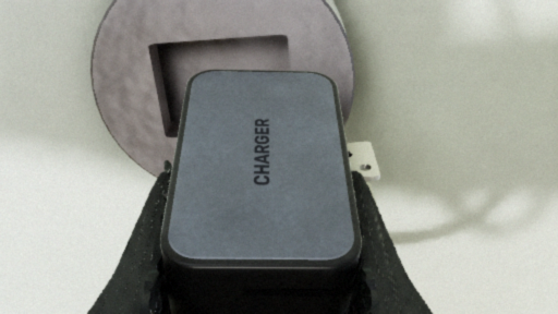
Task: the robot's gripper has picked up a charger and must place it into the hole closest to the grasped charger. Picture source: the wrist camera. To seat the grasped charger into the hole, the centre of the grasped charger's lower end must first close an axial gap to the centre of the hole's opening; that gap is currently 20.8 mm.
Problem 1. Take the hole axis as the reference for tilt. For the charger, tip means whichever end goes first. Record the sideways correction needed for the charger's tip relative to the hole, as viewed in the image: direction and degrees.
Right, 2°
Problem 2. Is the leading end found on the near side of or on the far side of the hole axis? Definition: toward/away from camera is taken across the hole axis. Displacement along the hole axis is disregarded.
Near side
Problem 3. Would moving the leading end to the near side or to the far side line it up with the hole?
Far side
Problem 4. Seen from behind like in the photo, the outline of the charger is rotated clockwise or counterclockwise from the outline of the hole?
clockwise
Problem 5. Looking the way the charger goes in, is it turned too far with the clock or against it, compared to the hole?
With it
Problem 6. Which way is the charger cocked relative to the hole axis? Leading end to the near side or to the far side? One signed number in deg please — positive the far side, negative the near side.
-12
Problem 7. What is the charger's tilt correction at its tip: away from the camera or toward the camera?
The tip needs 12° away from the camera.
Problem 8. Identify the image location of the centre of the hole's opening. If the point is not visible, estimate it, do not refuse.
(223, 88)
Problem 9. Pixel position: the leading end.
(261, 111)
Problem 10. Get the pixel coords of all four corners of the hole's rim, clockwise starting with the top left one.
(147, 44), (287, 34), (293, 129), (165, 138)
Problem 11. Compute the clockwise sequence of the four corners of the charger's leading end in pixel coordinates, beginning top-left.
(200, 67), (324, 69), (315, 150), (205, 148)
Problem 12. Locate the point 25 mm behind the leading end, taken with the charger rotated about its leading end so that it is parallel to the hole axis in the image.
(260, 154)
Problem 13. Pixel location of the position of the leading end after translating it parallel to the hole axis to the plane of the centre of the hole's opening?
(262, 83)
